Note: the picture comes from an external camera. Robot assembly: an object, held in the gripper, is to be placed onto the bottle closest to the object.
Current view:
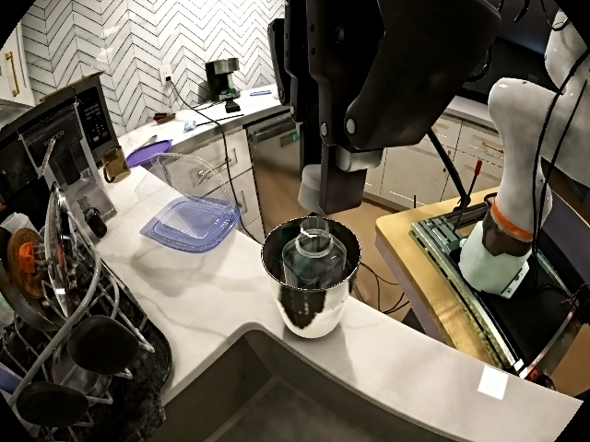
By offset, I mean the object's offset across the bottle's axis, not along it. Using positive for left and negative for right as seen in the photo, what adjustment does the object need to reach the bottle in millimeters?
+2.4 mm
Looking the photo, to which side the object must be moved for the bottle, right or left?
Left
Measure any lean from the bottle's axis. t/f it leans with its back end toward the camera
false
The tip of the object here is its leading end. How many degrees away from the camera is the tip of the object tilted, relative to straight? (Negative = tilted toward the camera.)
-5°
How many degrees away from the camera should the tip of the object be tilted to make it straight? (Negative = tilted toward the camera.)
5°
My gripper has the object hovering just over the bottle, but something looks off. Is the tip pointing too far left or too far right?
Too far left.
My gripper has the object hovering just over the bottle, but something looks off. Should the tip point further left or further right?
Further right.
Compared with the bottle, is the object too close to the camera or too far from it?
Too far
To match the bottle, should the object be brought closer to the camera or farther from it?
Closer
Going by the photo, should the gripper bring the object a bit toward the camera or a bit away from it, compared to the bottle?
A bit toward the camera, 1.6 mm.
